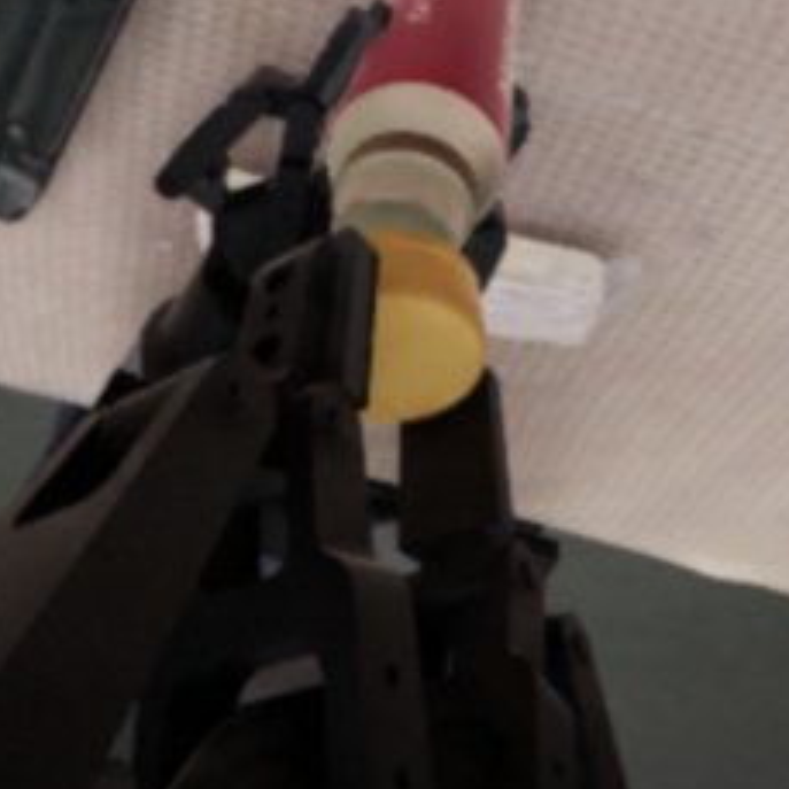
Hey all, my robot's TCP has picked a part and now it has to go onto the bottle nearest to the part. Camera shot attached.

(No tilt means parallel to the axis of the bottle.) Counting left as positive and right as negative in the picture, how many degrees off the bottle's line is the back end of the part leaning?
-11°

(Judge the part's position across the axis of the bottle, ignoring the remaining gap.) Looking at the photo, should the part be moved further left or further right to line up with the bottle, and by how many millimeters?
Further left, 1.5 mm

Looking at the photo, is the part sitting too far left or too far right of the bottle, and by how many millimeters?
Too far right, 1.5 mm

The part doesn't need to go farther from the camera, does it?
Yes, it does.

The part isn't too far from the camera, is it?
No, it isn't.
